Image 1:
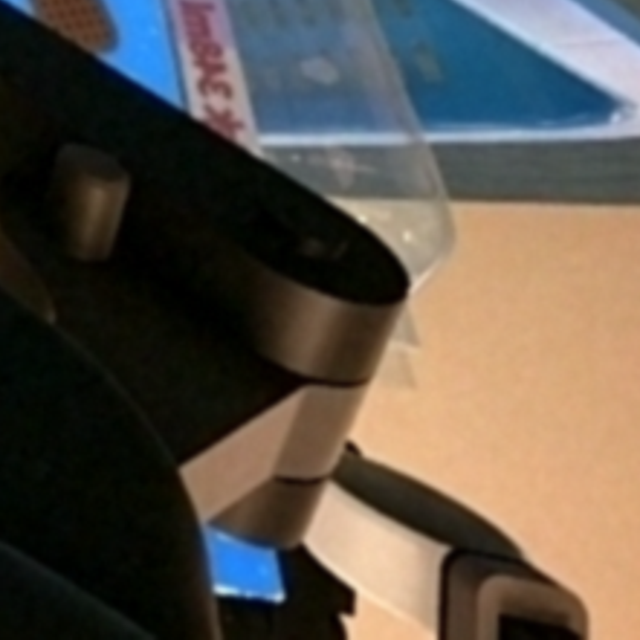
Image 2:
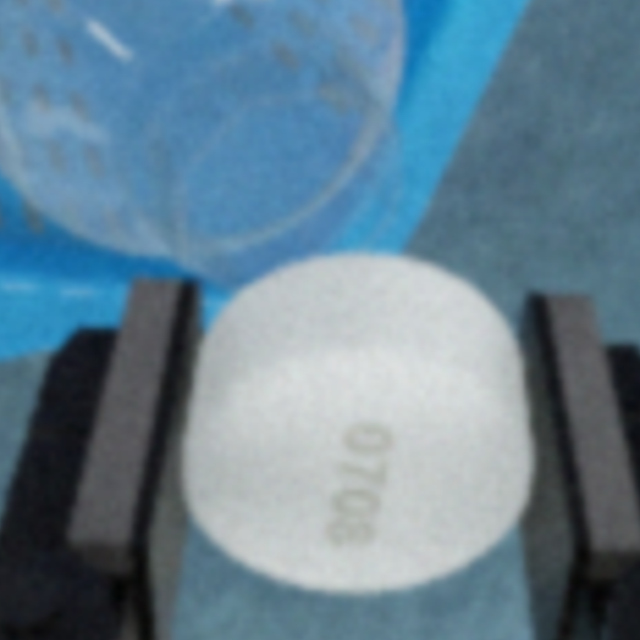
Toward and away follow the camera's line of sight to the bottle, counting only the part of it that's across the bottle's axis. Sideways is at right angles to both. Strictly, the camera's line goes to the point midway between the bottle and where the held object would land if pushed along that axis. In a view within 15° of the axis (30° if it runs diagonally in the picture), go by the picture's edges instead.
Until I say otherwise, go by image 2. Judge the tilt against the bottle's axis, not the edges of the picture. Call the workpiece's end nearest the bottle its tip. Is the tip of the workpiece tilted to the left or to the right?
The tip is tilted to the right.
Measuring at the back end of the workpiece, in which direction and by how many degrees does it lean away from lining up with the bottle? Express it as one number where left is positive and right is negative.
+22°
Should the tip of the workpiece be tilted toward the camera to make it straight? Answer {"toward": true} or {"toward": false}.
{"toward": true}
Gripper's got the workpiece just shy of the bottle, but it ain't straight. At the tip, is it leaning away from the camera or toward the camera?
Away
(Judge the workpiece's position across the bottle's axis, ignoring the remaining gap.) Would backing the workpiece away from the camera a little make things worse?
Yes
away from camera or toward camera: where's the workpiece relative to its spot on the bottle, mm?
away from camera, 9.5 mm
